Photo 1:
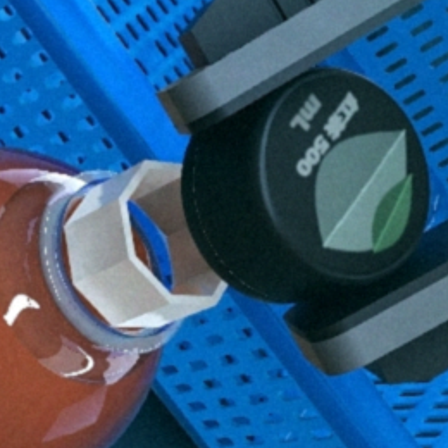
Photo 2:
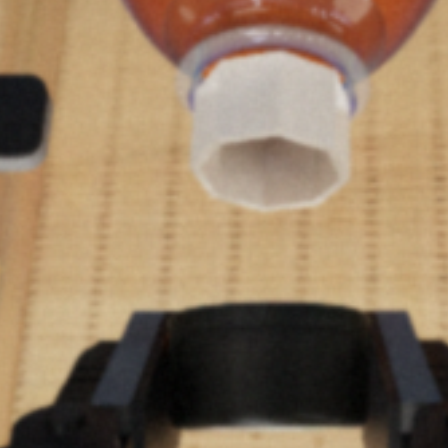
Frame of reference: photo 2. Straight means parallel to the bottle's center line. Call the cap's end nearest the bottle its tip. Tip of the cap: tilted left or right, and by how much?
Left by 2°

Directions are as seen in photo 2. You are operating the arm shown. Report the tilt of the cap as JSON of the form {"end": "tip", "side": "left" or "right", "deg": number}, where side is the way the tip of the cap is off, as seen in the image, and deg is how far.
{"end": "tip", "side": "left", "deg": 2}

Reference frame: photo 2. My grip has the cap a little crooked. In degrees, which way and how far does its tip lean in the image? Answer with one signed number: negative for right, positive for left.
2°

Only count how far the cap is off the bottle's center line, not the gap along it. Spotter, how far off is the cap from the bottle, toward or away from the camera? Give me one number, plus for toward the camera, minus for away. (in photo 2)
-4.0 mm

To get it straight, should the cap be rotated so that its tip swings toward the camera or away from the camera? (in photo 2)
Away from the camera
